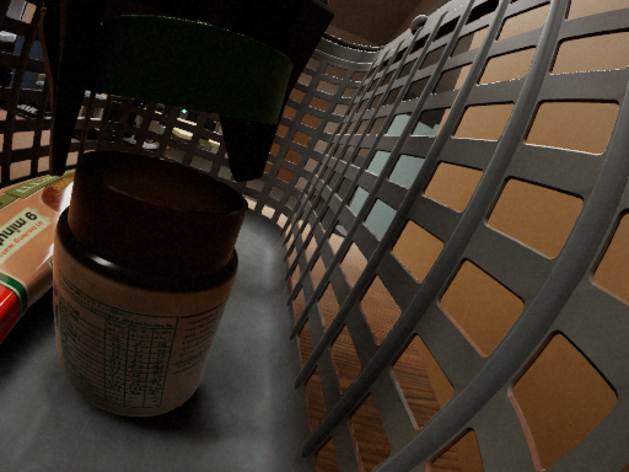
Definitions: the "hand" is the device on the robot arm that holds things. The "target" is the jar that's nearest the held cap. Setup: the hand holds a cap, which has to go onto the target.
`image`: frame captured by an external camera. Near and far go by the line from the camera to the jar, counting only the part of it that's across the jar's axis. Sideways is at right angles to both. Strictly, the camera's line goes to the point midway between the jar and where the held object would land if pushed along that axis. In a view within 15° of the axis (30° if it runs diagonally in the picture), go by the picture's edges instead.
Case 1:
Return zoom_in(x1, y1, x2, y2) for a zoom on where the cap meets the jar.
zoom_in(0, 0, 340, 340)
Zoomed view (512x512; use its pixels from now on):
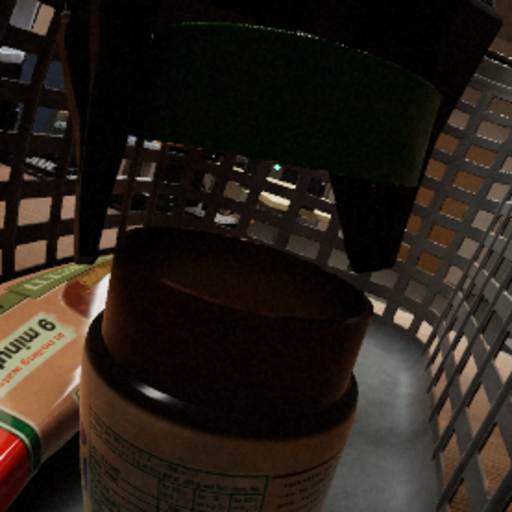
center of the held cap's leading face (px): [272, 153]
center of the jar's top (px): [248, 266]
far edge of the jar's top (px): [254, 241]
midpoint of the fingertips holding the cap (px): [255, 257]
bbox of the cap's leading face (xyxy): [125, 132, 415, 188]
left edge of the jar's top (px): [122, 231]
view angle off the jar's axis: 76.6 deg

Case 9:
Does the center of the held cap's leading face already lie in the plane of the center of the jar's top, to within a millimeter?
no
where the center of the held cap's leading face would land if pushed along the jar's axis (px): [237, 256]
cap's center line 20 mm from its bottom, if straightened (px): [307, 69]

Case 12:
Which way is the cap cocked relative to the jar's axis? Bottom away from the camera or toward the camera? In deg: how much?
away, 2.8 deg

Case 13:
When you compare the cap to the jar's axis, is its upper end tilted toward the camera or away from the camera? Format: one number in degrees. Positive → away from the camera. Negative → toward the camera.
-2.8

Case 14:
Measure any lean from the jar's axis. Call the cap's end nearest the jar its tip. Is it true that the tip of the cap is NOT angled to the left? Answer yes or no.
yes
